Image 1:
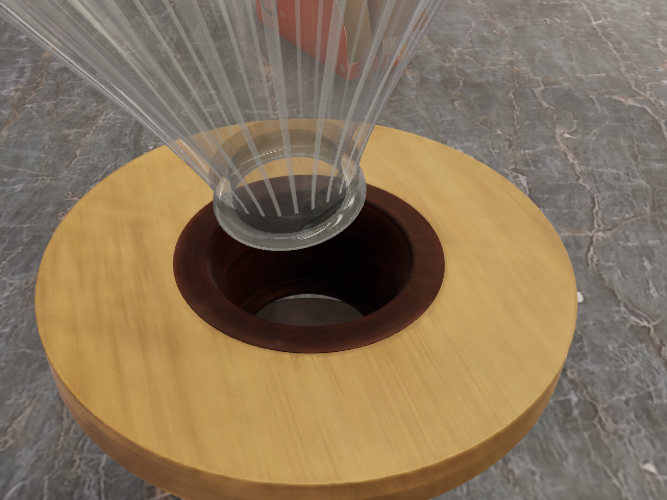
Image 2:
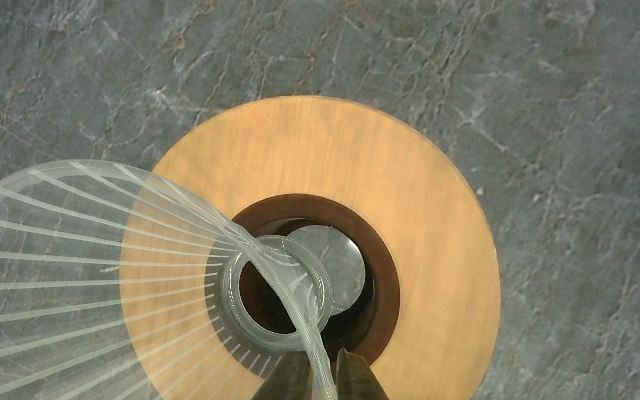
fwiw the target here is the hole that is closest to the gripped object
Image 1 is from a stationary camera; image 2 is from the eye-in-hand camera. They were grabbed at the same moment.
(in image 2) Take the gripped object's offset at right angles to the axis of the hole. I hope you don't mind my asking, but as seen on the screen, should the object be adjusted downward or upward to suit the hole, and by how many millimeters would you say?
Downward, 4 mm

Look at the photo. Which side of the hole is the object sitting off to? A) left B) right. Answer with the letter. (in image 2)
A

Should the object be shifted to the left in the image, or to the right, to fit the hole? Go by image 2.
It should be shifted to the right.

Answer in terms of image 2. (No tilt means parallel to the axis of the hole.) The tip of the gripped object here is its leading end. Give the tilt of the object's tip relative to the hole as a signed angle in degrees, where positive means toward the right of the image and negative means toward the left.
+10°

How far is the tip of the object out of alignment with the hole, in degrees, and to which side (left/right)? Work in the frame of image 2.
10 degrees, right

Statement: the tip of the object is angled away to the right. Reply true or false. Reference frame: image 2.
true

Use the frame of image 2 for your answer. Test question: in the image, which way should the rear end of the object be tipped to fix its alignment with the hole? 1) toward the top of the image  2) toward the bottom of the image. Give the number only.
1

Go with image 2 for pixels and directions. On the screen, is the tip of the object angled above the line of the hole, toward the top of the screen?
Yes

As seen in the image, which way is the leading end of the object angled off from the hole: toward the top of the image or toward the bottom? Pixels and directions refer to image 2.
top
